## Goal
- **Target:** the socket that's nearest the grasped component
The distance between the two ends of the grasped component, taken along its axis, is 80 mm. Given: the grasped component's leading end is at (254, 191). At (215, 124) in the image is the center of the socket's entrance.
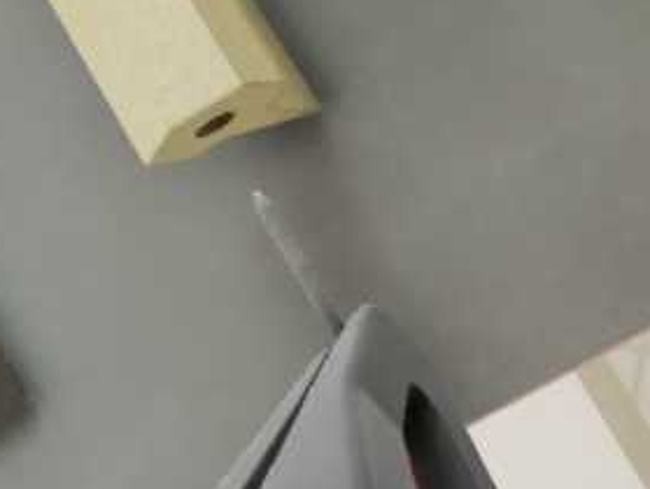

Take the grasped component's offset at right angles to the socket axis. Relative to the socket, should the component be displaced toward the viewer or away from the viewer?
Away from the viewer
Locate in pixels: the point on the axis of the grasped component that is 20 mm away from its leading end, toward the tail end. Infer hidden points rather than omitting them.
(322, 303)
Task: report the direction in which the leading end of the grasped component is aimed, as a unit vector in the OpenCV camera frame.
[-0.51, -0.83, 0.23]
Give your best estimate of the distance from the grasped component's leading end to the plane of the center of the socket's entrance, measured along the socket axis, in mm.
14.5 mm
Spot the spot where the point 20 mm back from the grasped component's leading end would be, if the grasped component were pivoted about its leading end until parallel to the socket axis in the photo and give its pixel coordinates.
(322, 303)
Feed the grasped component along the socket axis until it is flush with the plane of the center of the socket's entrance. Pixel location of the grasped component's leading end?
(207, 113)
